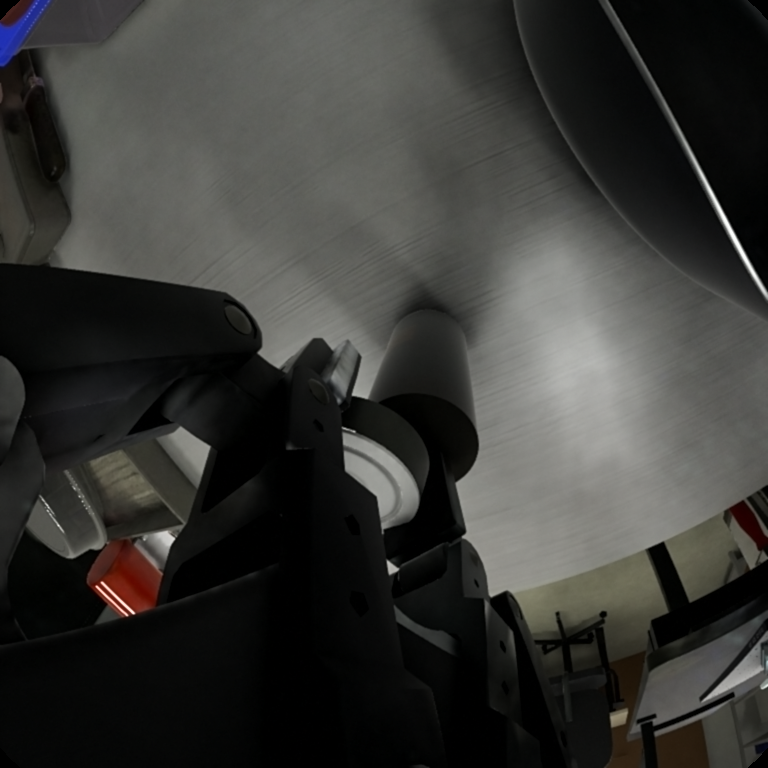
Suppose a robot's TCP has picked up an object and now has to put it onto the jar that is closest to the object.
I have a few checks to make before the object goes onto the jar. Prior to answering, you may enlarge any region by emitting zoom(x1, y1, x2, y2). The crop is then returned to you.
zoom(160, 220, 580, 640)
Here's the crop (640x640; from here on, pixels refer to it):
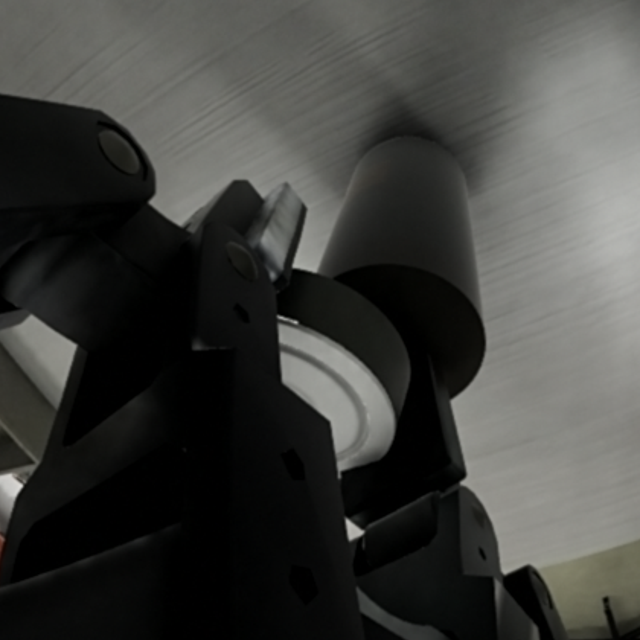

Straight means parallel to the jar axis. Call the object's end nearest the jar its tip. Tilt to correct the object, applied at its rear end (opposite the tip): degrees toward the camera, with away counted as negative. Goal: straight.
8°

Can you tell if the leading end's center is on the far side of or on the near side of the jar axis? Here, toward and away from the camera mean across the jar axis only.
Near side

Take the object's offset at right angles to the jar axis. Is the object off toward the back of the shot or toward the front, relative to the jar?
Toward the front

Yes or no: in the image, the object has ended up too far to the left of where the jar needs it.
Yes

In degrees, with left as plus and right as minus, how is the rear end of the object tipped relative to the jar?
+6°
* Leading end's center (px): (301, 356)
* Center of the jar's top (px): (390, 347)
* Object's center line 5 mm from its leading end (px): (292, 375)
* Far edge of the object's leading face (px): (293, 419)
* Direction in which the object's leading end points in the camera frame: [0.27, -0.55, 0.79]
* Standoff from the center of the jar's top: 15 mm
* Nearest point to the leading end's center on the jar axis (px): (383, 395)
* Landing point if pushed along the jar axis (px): (316, 311)
